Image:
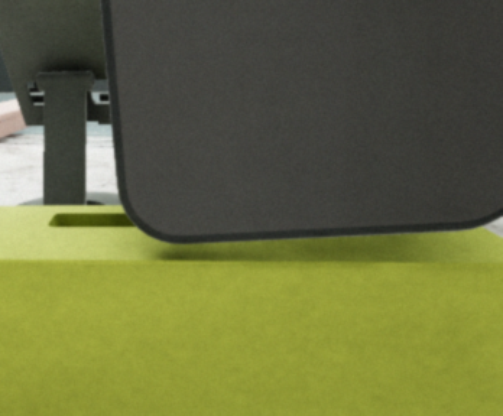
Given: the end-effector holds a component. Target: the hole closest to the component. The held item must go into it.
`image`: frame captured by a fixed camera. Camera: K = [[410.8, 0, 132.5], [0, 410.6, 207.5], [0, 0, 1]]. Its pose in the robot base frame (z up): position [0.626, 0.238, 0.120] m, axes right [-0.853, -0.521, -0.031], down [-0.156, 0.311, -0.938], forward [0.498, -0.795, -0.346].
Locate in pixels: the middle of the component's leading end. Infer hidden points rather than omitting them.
(308, 235)
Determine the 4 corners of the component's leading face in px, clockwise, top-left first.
(156, 237), (465, 222), (495, 232), (153, 247)
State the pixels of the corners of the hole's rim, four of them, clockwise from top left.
(55, 213), (347, 212), (364, 227), (45, 227)
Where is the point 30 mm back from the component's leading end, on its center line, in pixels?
(307, 71)
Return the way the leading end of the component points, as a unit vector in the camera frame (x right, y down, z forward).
[0.08, 0.98, 0.17]
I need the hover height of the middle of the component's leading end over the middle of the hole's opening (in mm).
4.5 mm
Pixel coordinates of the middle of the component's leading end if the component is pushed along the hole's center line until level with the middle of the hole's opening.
(306, 256)
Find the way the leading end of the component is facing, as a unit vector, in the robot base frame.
[-0.14, 0.12, -0.98]
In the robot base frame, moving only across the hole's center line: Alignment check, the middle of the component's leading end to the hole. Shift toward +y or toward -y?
-y
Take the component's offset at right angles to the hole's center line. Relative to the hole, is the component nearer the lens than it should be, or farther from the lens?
Nearer
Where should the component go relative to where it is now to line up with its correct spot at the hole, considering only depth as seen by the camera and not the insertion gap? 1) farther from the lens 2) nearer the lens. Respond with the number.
1
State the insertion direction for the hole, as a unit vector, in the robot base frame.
[0.00, 0.00, -1.00]
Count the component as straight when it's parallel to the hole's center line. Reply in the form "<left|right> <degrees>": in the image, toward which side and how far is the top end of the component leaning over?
left 5.8
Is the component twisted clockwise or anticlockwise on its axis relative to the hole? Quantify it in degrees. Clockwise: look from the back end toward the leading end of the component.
clockwise, 2.7°
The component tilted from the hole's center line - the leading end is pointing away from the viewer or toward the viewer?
toward
